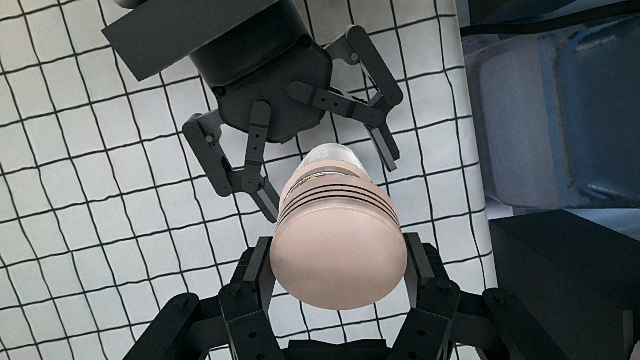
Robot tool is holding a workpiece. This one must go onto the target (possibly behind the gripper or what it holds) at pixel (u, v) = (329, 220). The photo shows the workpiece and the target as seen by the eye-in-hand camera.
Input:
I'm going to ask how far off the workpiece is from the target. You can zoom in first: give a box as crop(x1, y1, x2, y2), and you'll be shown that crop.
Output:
crop(250, 120, 470, 340)
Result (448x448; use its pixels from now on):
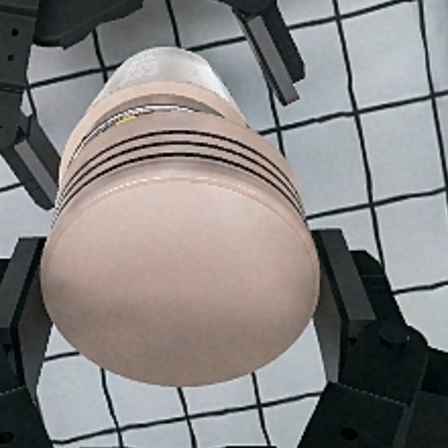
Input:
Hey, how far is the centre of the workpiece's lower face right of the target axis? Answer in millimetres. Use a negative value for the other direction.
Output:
+5
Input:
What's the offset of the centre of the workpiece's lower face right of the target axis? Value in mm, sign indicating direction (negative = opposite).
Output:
+5
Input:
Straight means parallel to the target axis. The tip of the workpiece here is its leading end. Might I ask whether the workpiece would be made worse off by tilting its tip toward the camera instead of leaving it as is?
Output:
Yes
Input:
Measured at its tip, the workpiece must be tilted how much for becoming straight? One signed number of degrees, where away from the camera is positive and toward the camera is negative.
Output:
+19°
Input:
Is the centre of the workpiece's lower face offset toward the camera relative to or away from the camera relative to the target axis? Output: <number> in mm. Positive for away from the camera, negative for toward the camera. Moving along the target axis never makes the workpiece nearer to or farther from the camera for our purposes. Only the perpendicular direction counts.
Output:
0
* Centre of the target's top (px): (161, 203)
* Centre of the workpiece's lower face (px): (179, 219)
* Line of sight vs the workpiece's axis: 37°
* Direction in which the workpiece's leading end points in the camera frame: [0.04, -0.49, 0.87]
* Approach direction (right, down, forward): [0.04, -0.17, 0.98]
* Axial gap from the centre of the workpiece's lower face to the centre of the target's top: 13 mm
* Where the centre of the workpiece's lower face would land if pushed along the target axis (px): (178, 205)
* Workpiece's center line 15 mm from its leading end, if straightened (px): (179, 238)
